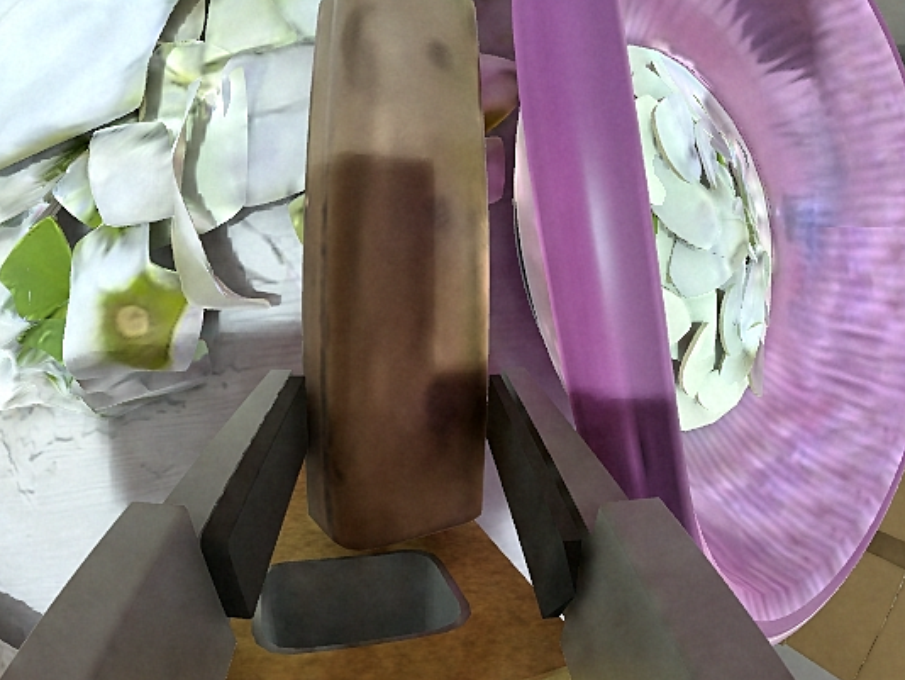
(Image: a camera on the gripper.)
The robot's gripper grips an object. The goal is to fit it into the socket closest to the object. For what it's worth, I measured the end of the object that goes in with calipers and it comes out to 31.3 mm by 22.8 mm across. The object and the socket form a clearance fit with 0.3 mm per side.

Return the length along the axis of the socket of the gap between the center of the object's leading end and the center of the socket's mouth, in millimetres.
6 mm
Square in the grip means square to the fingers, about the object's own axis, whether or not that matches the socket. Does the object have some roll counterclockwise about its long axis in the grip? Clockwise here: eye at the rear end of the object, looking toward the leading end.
Yes
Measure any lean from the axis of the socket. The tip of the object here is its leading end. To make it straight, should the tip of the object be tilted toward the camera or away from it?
The tip should be tilted 3° away from the camera.
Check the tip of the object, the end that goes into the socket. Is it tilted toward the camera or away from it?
Toward the camera
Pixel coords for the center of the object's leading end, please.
(394, 518)
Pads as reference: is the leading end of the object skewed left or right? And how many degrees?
Left, 1°
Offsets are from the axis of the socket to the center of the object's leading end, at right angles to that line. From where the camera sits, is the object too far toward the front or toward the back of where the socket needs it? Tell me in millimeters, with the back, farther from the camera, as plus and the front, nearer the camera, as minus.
+17 mm
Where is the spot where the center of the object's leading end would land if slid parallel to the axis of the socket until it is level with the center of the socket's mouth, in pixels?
(394, 542)
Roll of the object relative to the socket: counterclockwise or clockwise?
Counterclockwise
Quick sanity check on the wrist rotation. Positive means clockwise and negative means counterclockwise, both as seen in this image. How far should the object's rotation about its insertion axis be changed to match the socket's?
15°
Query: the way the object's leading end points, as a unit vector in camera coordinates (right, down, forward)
[0.00, 0.99, 0.16]
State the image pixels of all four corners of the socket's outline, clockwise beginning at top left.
(261, 566), (426, 549), (471, 622), (261, 651)
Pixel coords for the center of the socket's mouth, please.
(356, 595)
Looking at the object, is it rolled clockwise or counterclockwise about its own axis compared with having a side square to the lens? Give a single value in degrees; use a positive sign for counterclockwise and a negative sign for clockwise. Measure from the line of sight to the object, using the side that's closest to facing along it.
28
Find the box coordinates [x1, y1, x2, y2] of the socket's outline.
[261, 549, 471, 651]
